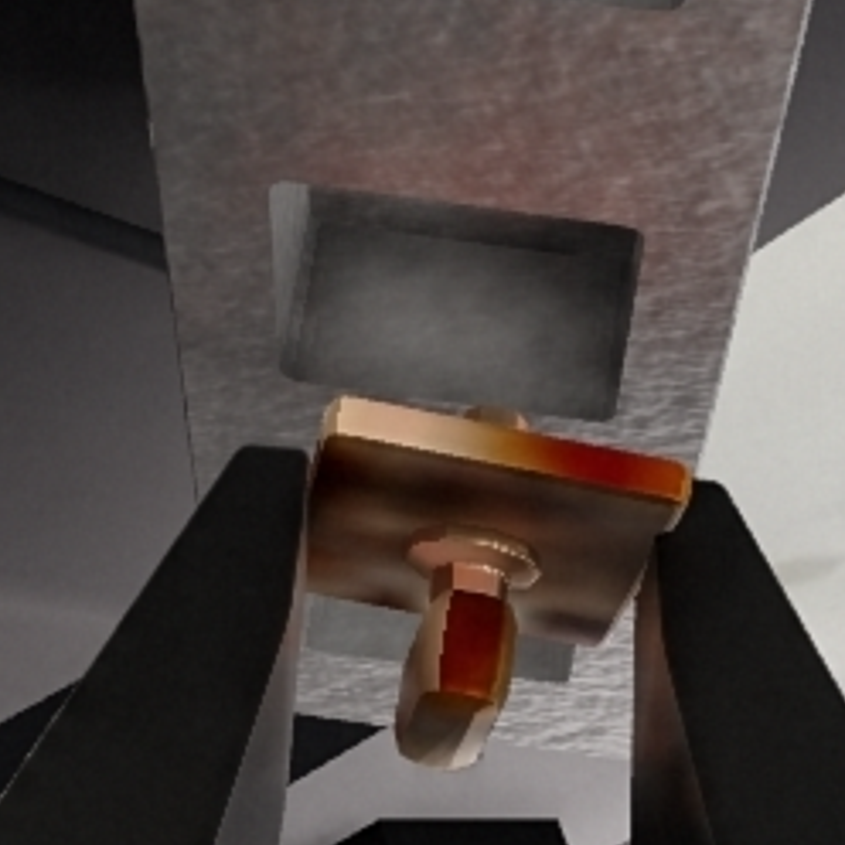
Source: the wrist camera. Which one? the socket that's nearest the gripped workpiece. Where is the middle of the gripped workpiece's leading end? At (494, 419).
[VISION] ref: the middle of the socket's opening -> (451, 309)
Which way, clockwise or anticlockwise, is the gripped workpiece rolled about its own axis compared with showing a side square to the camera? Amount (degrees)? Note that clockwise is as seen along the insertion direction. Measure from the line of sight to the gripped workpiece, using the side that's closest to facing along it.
5 degrees clockwise

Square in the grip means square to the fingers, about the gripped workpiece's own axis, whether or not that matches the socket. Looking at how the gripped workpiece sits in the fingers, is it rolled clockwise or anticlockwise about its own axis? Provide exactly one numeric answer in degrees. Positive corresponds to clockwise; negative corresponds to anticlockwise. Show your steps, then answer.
Across its leading end, its midline runs from (463, 413) to (525, 425)
Square in the fingers, that would run from (463, 415) to (525, 424)
So it's rolled about 6° clockwise
=> 6

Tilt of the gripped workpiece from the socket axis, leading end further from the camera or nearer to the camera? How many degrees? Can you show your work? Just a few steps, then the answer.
If it were straight, the gripped workpiece would be seen about 66° from end-on
It's seen about 66° from end-on
Its back end leans 66 - 66 = 0°
=> 0 degrees

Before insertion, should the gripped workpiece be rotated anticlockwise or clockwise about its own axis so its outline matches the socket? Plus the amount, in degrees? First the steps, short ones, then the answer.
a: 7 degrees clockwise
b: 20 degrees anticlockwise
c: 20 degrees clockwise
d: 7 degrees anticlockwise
Across its leading end, its midline runs from (463, 413) to (525, 425)
Matched to the socket, that would run from (463, 415) to (525, 424)
So it's rolled about 7° clockwise
=> d

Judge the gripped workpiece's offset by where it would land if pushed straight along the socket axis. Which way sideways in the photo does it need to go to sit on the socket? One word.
left
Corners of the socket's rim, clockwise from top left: (268, 178), (647, 228), (613, 424), (280, 379)
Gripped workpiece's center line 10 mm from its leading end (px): (469, 582)
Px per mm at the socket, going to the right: 17.0
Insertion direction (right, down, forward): [0.14, -0.83, 0.53]

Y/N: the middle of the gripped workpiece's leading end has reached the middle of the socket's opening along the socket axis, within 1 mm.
No
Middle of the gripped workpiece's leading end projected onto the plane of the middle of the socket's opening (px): (507, 321)
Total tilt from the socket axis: 1 degree
